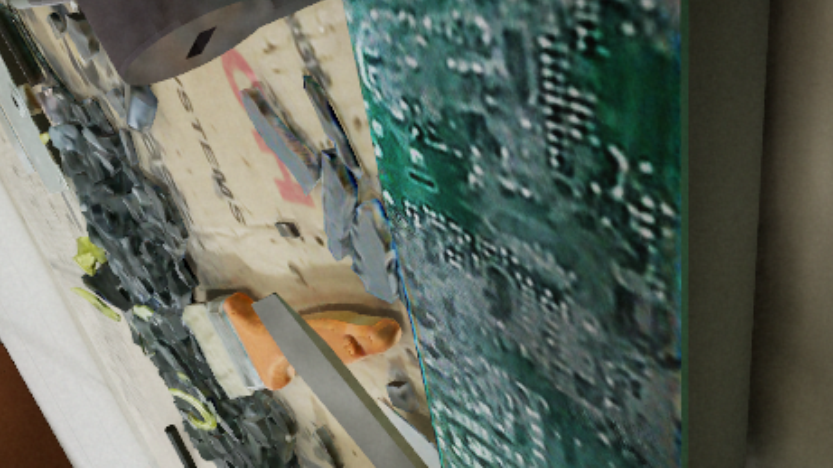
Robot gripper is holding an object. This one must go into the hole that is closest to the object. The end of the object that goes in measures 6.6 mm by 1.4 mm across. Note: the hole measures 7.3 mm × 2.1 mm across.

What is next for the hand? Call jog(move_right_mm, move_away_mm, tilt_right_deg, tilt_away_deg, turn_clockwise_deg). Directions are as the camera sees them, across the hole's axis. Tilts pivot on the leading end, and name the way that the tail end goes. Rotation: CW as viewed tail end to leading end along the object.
jog(7.7, -7.4, -9, -8, -16)
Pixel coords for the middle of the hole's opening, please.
(200, 43)
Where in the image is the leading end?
(263, 298)
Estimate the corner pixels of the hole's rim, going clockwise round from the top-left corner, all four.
(199, 33), (217, 26), (201, 53), (184, 60)
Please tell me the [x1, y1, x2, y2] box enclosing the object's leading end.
[249, 290, 276, 305]
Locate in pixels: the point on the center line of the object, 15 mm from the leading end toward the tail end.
(344, 398)
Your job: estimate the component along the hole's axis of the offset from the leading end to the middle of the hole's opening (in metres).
0.0266
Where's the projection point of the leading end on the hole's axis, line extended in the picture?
(326, 264)
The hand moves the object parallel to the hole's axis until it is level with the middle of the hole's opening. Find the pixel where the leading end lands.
(144, 91)
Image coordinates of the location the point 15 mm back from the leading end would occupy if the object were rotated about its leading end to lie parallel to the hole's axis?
(329, 414)
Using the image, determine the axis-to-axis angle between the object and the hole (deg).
12
